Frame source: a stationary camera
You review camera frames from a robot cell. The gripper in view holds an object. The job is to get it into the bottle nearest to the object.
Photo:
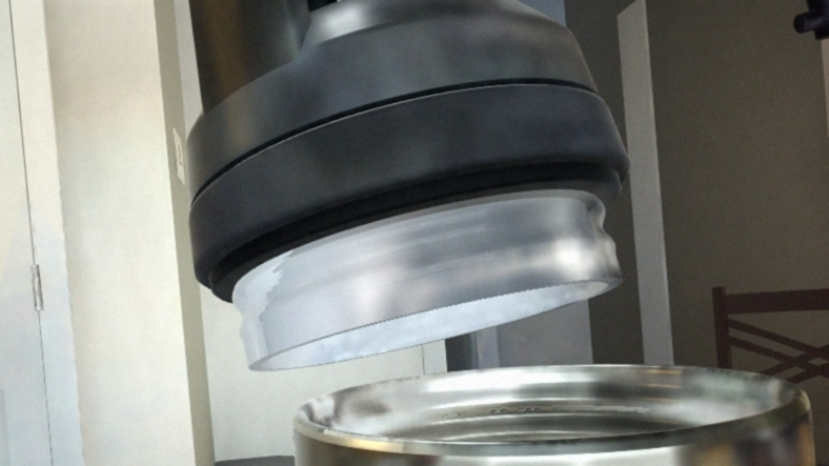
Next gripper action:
Tilt the object's tail end 10° right and 8° toward the camera, pivoting on its lower end. Move the object 15 mm right and 19 mm toward the camera. Then slide it straight in.
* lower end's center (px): (429, 330)
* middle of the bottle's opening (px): (527, 393)
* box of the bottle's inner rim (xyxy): [303, 365, 792, 439]
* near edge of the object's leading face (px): (410, 315)
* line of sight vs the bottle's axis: 81°
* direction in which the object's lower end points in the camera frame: [0.21, 0.97, -0.15]
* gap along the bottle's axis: 10 mm
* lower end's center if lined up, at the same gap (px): (522, 332)
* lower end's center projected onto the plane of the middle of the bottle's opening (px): (433, 383)
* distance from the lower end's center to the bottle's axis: 24 mm
